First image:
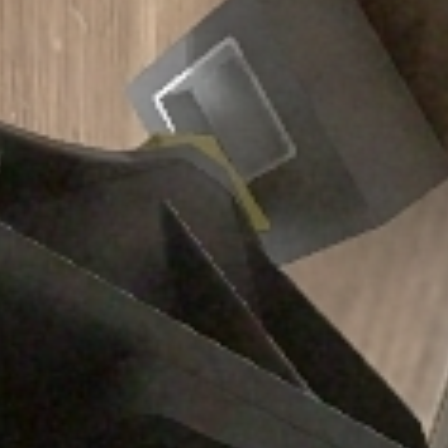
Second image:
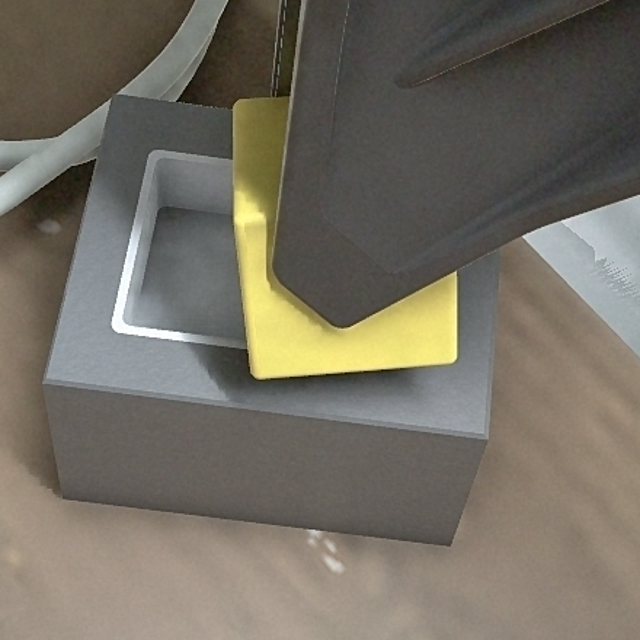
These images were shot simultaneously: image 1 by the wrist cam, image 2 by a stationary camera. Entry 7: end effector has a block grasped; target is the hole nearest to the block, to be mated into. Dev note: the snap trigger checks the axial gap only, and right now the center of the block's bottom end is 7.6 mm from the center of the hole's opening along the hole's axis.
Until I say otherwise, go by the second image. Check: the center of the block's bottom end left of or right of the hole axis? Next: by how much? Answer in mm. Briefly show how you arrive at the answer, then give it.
Leading end at [349, 308], hole at [239, 251]
Gap along the axis ≈ 7.6 mm
Pushed straight in, it lands at [344, 337]
Its miss has a component of 112.6 px right
Scale that way ≈ 7.59 px/mm
Offset = 112.6 / 7.59 = 14.8 mm
Answer: 14.8 mm right
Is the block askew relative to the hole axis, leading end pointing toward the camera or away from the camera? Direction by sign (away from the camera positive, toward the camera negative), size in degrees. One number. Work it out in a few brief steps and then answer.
Leading end at [349, 308]
10 mm back along its center line: [345, 246]
If it were straight, that would be at [355, 267]
The difference has a component of 22.4 px away from the camera
At about 6.94 px/mm, that's 22.4 / 6.94 = 3.2 mm
Its tail end leans asin(3.2 / 10) = 19° that way, so its leading end points toward the camera
Answer: -19
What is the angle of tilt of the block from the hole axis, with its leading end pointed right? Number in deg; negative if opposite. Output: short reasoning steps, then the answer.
Leading end at [349, 308]
10 mm back along its center line: [345, 246]
If it were straight, that would be at [355, 267]
The difference has a component of 11.5 px left
At about 8.19 px/mm, that's 11.5 / 8.19 = 1.4 mm
Its tail end leans asin(1.4 / 10) = 8° that way, so its leading end points right
Answer: 8
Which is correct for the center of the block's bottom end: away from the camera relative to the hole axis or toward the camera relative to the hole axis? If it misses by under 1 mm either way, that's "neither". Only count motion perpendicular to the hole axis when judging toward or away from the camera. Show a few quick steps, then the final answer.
The second image: leading end at [349, 308], hole at [239, 251]
The first image: leading end at [201, 210], hole at [220, 123]
Let g be the gap along the axis, d the offset away from the second image's camera, and s the offset to the right in the second image
s ≈ 14.8 mm
In the second image it looks -6.7 mm out along the axis: 0.53 g + 0.85 d - 0.06 s = -6.7
In the first image it looks 11.2 mm out along the axis: 0.66 g - 0.74 d - 0.16 s = 11.2
Solving: g = 7.6 mm, d = -11.6 mm
Answer: toward
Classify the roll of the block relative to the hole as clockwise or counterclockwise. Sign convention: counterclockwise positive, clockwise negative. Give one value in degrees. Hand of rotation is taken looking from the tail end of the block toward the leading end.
9
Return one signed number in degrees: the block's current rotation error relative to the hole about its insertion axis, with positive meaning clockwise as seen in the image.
-9
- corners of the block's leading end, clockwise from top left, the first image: [137, 195], [213, 134], [273, 227], [189, 285]
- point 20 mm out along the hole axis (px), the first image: [160, 146]
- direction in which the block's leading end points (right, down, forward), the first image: [0.53, -0.03, 0.85]
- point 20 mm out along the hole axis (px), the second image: [243, 165]
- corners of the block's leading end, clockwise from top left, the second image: [249, 254], [437, 240], [458, 367], [251, 384]
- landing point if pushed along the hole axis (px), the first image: [221, 200]
